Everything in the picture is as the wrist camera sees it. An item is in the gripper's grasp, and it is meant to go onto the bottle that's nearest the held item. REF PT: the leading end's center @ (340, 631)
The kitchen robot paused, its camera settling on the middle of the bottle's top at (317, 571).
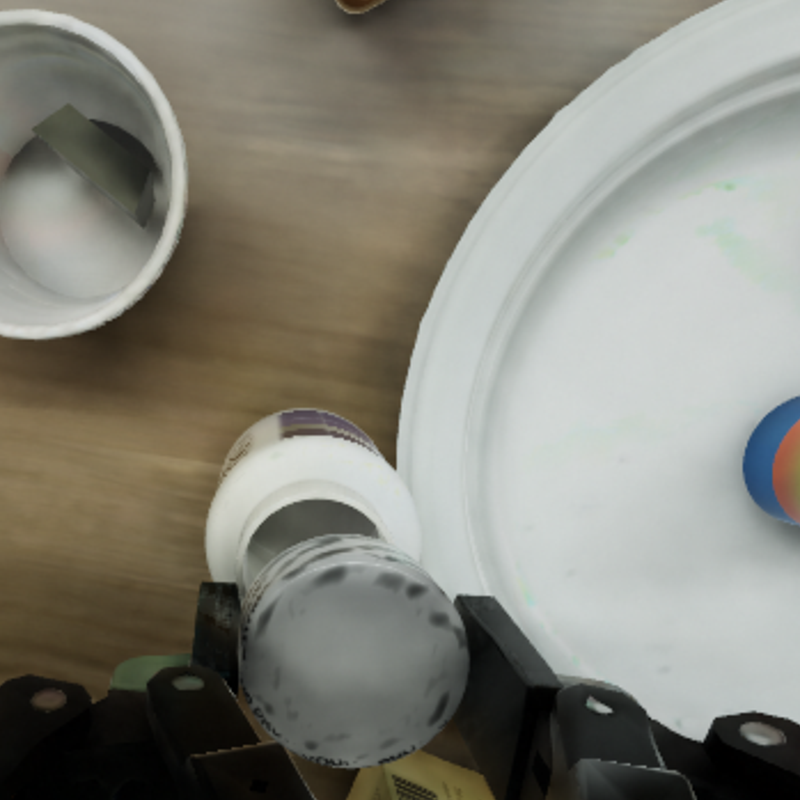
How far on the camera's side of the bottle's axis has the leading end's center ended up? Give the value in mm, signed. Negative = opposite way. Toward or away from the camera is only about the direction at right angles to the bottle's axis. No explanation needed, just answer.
-10.7
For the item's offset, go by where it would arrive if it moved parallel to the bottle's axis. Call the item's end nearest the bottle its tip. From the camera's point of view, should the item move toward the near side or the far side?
Toward the near side.
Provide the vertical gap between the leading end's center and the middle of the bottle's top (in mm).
5.4 mm
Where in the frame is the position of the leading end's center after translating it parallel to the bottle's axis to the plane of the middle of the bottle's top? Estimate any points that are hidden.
(338, 621)
